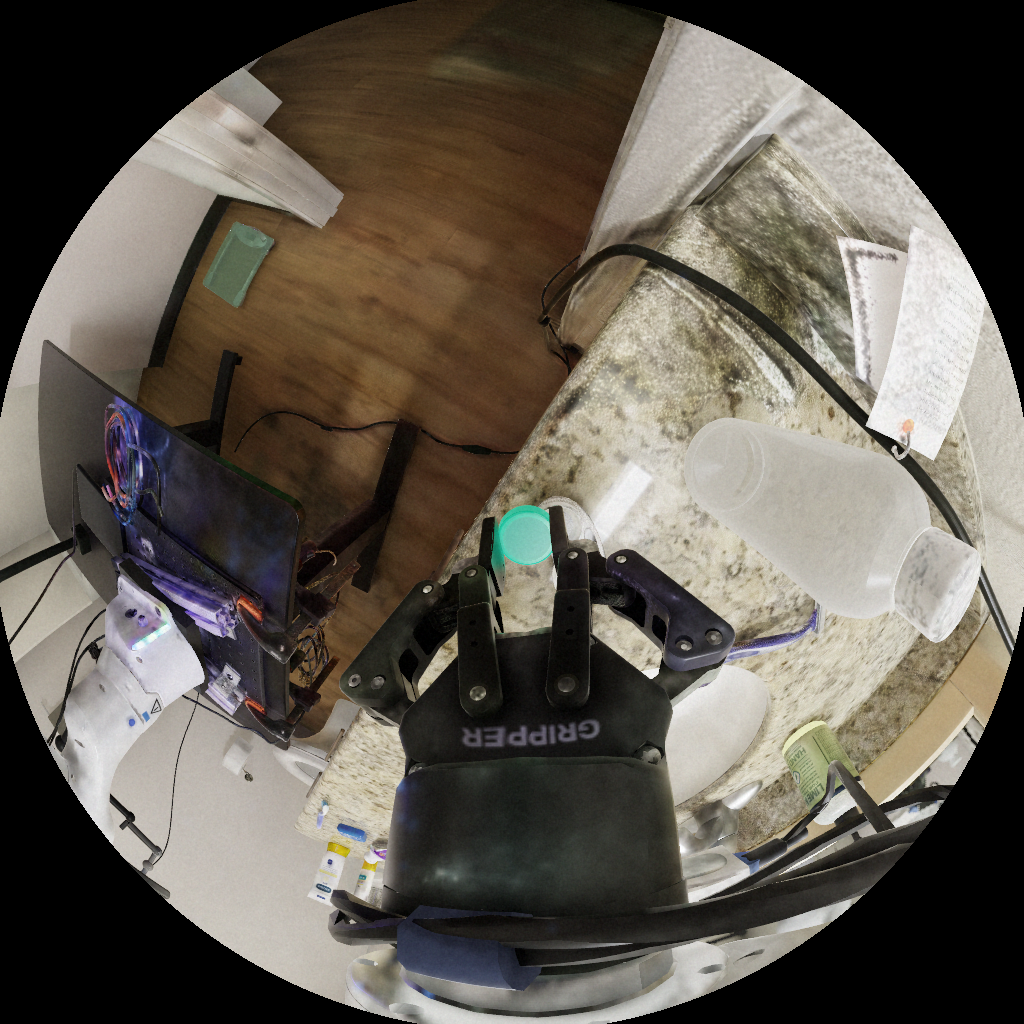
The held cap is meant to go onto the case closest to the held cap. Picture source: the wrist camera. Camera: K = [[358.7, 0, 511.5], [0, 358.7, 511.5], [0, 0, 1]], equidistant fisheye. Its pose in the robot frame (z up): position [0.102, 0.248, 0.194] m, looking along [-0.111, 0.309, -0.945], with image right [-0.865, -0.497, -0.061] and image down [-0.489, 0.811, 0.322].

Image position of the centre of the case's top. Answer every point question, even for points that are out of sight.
(558, 528)
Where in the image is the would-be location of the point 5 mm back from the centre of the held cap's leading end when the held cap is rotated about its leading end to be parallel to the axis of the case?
(527, 536)
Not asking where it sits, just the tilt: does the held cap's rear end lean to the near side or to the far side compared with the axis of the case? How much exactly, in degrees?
0°
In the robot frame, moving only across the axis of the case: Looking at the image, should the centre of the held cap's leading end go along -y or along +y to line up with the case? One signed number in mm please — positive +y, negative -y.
-9
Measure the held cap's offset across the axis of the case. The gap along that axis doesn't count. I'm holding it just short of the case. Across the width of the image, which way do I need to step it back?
To the right.
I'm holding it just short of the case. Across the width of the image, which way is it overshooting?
To the left.
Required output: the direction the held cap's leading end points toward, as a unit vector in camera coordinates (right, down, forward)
[0.06, -0.33, 0.94]
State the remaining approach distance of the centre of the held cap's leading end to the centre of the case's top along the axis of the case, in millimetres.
5 mm
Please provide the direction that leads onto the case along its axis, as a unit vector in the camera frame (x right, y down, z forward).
[0.06, -0.32, 0.94]
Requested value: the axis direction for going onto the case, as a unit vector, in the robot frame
[0.00, 0.00, -1.00]
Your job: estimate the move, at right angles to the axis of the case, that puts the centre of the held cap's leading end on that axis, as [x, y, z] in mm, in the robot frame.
[-14.1, -9.1, 0.0]
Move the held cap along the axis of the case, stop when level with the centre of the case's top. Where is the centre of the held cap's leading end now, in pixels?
(527, 529)
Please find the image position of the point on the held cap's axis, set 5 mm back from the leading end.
(527, 536)
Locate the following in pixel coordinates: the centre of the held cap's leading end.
(527, 533)
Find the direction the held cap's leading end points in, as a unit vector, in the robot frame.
[0.00, -0.01, -1.00]
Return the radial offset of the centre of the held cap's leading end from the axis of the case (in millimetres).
17
